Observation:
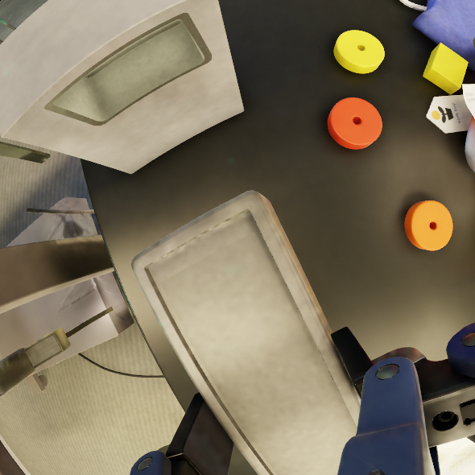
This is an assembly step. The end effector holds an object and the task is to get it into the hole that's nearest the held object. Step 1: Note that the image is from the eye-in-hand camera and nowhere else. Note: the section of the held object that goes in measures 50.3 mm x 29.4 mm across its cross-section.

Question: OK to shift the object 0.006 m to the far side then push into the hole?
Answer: Not yet. That move goes the wrong way. Tilt the object's tail end 2° to the far side, pivoting on its leading end. Shift the object 0.006 m to the near side. Then slide it straight in.
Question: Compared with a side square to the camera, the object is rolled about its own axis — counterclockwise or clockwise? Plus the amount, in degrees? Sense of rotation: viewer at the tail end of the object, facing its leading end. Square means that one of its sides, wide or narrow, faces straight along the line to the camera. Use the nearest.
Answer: 13° counterclockwise
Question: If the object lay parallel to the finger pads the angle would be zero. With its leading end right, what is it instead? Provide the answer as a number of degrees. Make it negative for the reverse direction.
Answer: 0
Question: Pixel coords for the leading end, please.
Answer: (200, 223)
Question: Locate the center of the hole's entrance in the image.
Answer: (132, 75)
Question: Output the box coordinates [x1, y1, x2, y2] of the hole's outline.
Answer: [52, 15, 205, 126]
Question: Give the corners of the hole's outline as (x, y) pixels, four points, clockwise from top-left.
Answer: (52, 103), (186, 15), (205, 61), (98, 126)
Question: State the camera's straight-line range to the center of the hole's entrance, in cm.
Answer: 12.5 cm
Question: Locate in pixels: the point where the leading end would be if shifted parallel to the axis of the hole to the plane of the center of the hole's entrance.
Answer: (137, 83)
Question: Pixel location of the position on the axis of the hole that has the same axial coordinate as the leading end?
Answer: (198, 221)
